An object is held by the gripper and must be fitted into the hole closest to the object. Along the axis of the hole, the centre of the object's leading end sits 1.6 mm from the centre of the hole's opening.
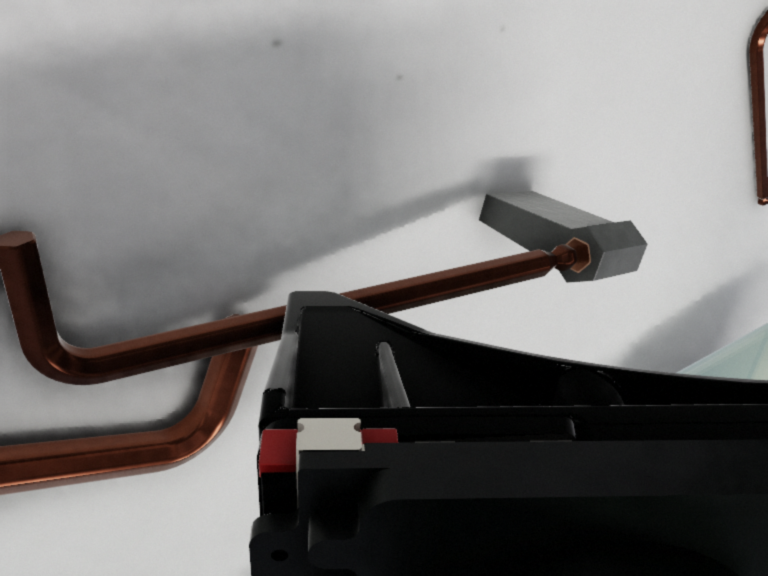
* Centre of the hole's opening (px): (576, 255)
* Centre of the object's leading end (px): (572, 255)
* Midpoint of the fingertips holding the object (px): (342, 312)
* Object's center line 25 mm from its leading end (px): (510, 269)
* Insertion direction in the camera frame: [0.74, -0.13, 0.66]
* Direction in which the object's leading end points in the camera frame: [0.89, -0.19, 0.42]
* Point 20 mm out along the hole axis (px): (539, 261)
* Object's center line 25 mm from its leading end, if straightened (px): (526, 264)
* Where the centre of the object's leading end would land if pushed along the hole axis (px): (575, 255)

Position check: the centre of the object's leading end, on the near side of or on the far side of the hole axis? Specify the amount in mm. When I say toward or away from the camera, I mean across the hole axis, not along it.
0 mm

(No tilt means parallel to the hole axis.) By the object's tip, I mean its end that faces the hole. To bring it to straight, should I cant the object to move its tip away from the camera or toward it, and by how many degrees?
Tip away from the camera, 17°

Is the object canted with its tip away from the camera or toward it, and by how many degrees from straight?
Tip toward the camera, 17°

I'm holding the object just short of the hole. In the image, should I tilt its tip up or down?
Down

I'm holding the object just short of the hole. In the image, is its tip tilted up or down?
Up
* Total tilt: 17°
